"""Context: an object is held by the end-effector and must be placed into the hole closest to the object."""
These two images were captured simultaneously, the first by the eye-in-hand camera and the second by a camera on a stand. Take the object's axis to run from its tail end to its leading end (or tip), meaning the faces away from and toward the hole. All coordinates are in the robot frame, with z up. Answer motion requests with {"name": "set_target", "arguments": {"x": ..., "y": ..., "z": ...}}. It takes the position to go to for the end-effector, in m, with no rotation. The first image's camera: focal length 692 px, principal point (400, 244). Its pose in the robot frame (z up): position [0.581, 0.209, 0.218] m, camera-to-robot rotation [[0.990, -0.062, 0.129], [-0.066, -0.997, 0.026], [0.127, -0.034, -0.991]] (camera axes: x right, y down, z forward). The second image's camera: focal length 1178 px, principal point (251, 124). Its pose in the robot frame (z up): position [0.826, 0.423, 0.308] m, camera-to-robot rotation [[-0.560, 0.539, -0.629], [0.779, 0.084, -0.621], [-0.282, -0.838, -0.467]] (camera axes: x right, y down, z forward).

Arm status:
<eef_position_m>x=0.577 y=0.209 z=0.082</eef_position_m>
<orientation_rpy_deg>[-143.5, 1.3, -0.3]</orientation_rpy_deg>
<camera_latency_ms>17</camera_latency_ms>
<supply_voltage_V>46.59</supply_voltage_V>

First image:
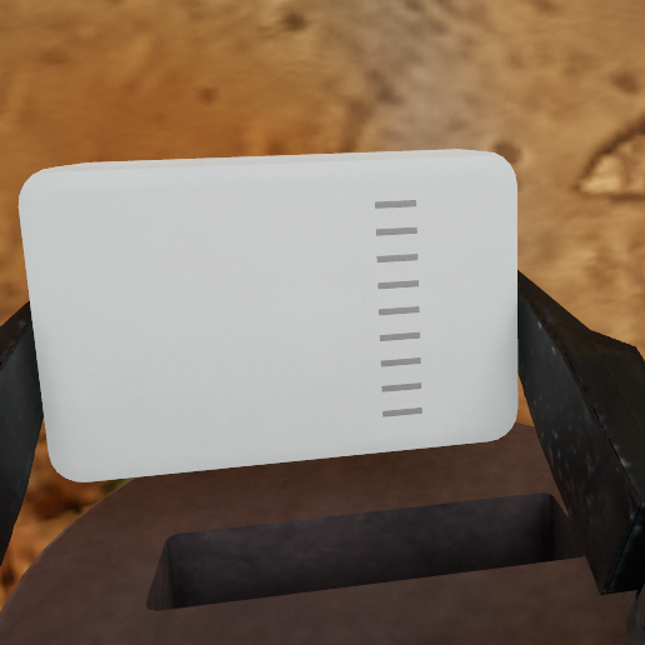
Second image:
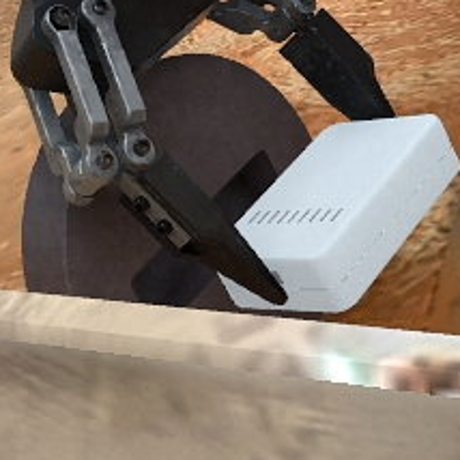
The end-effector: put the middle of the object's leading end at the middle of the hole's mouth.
{"name": "set_target", "arguments": {"x": 0.590, "y": 0.186, "z": 0.076}}
